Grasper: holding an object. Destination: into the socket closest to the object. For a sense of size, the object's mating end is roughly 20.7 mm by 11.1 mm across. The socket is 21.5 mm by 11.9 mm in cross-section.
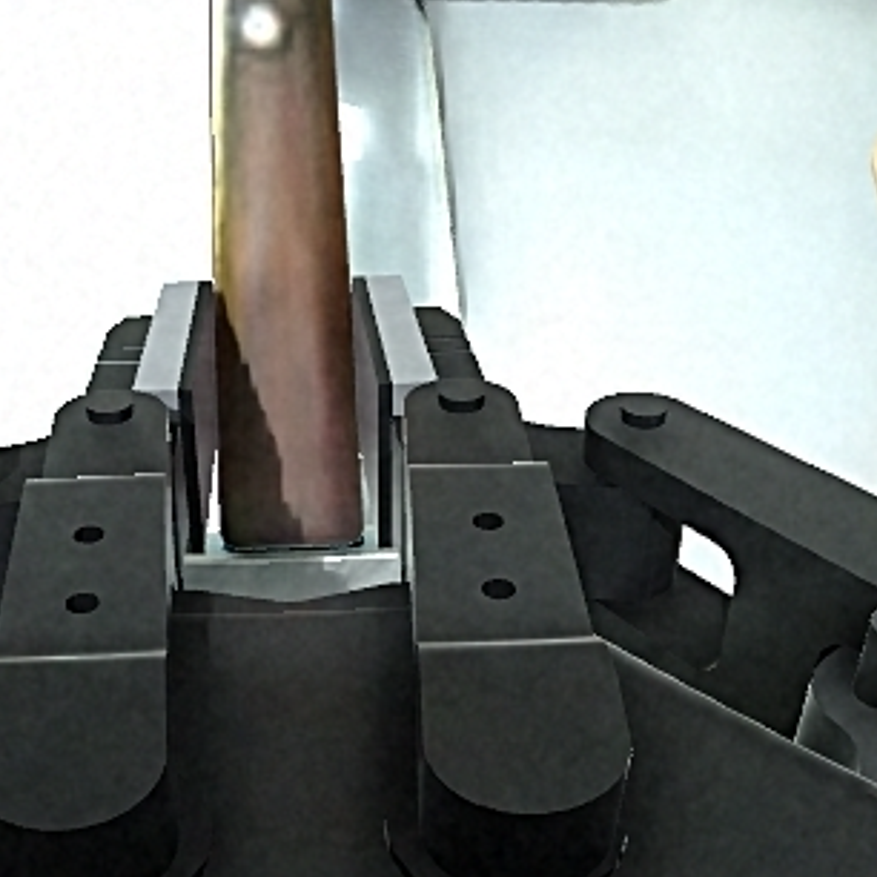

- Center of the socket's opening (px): [293, 542]
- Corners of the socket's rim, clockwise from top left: [225, 537], [362, 531], [366, 547], [219, 552]
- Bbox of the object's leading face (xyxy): [221, 533, 363, 553]
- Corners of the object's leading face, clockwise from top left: [226, 538], [359, 533], [363, 547], [221, 553]
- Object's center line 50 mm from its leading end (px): [279, 201]
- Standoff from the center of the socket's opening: 1.4 mm
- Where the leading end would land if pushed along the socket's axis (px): [293, 552]
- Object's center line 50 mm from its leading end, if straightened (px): [277, 201]
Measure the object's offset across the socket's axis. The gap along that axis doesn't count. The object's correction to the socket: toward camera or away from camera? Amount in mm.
Away from camera, 7.3 mm.
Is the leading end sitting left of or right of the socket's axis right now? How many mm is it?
Left, 0.1 mm
